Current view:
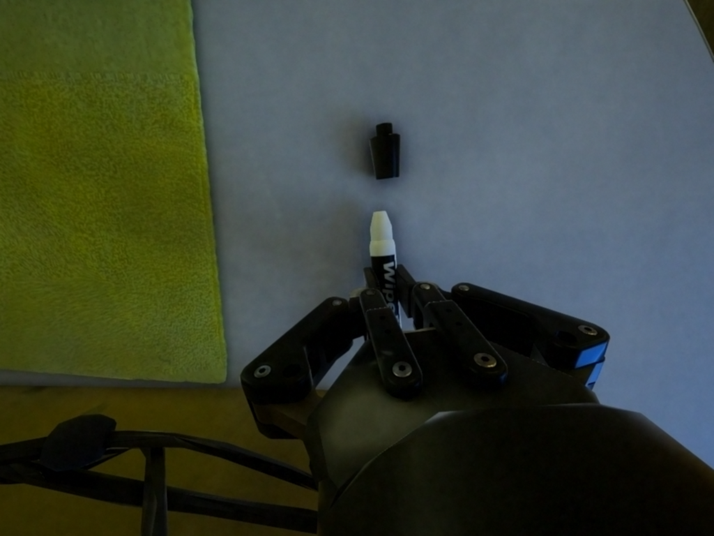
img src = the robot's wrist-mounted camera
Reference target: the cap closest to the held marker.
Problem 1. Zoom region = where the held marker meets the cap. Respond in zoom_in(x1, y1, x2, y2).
zoom_in(320, 130, 460, 270)
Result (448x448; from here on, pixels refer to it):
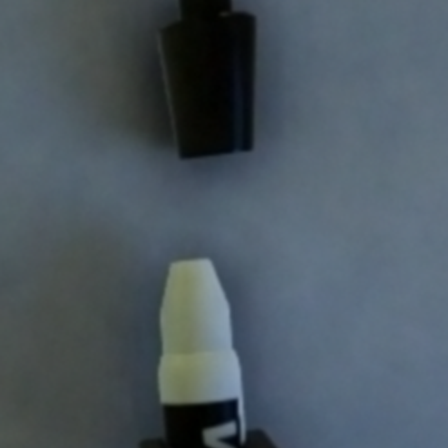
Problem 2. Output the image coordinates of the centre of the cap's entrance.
[215, 153]
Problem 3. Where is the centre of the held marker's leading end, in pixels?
[190, 261]
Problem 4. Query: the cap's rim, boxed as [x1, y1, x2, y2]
[179, 149, 252, 158]
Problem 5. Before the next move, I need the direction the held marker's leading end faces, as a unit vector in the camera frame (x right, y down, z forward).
[-0.09, -0.99, -0.14]
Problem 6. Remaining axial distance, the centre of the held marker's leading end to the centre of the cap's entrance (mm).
20.3 mm
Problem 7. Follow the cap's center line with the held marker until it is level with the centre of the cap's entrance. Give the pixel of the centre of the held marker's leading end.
[181, 158]
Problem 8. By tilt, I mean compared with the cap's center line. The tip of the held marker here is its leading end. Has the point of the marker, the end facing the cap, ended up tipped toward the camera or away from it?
Away from it
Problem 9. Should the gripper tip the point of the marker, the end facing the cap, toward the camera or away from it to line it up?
Toward the camera
